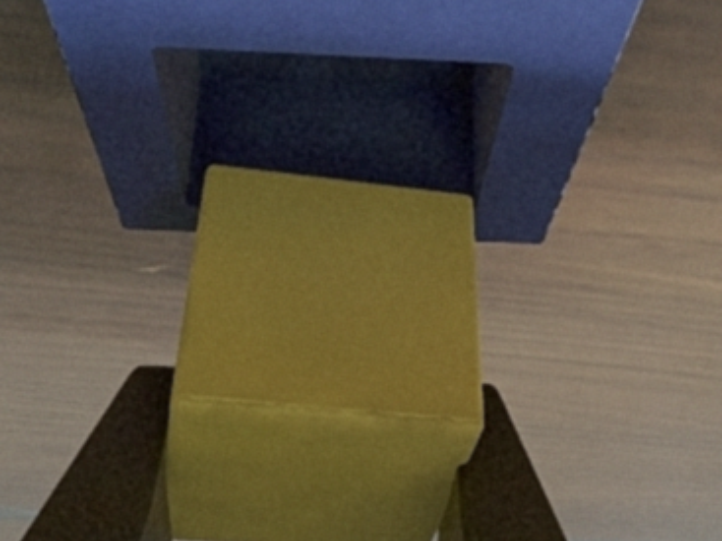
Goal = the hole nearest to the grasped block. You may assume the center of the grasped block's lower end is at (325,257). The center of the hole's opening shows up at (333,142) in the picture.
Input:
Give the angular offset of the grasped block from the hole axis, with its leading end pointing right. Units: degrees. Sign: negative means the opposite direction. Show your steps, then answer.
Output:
Leading end at (325,257)
20 mm back along its center line: (314,439)
If it were straight, that would be at (315,461)
The difference has a component of 1.8 px left
At about 11.28 px/mm, that's 1.8 / 11.28 = 0.2 mm
Its back end leans asin(0.2 / 20) = 1° that way, so its leading end points right
Answer: 1
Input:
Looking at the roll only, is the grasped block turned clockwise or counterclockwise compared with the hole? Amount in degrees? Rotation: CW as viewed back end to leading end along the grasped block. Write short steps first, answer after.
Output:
Across its leading end, its midline runs from (200,244) to (447,271)
Matched to the hole, that would run from (200,253) to (449,262)
So it's rolled about 7° clockwise
Answer: 7° clockwise
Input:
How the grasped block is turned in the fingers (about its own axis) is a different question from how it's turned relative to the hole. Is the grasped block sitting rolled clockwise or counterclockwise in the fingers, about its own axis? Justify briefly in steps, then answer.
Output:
Across its leading end, its midline runs from (200,244) to (447,271)
Square in the fingers, that would run from (199,251) to (448,264)
So it's rolled about 5° clockwise
Answer: Clockwise
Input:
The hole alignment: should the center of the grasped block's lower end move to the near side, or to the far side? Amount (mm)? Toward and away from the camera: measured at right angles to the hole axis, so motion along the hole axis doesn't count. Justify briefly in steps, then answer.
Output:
Leading end at (325,257), hole at (333,142)
Gap along the axis ≈ 3.4 mm
Pushed straight in, it lands at (327,226)
Its miss has a component of 83.2 px to the far side
Scale that way ≈ 4.77 px/mm
Offset = 83.2 / 4.77 = 17.4 mm
Answer: 17.4 mm to the near side
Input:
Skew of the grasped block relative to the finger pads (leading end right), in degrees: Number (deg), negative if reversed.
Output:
-1
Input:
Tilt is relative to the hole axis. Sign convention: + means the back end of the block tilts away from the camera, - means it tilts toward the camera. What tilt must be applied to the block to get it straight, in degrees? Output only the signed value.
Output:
+14
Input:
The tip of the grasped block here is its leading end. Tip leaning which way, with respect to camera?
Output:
Away from the camera.
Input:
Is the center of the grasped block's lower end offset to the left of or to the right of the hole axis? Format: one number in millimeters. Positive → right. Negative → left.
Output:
-0.2
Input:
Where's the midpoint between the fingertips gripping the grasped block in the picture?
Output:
(335,387)
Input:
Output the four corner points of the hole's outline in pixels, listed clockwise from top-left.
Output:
(150,46), (515,64), (473,217), (186,206)
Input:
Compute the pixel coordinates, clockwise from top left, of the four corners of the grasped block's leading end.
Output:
(207,160), (474,192), (423,338), (193,316)
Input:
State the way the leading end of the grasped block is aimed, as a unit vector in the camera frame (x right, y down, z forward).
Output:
[-0.02, -0.73, 0.69]
